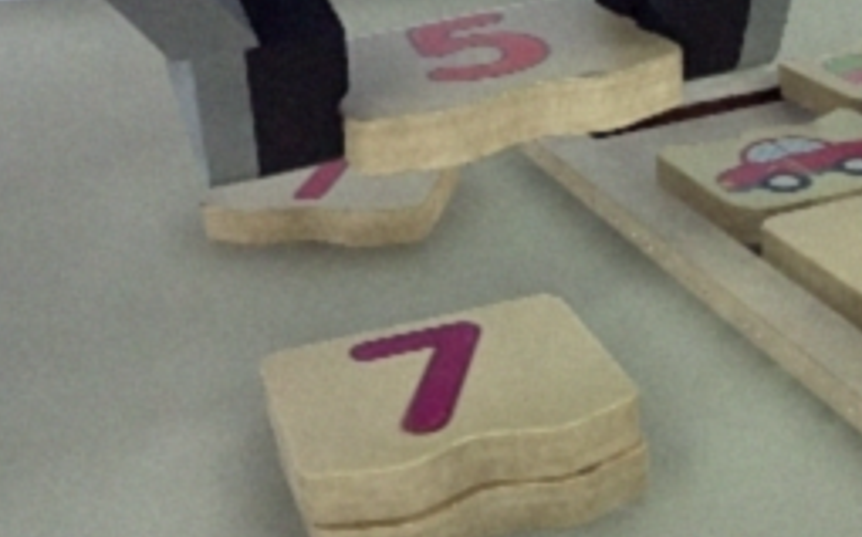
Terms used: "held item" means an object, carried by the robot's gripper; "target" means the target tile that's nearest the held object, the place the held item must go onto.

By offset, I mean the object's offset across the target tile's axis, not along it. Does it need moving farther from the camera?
No.
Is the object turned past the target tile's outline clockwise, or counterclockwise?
counterclockwise
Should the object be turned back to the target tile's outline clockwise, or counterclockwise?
clockwise
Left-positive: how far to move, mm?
7.6 mm
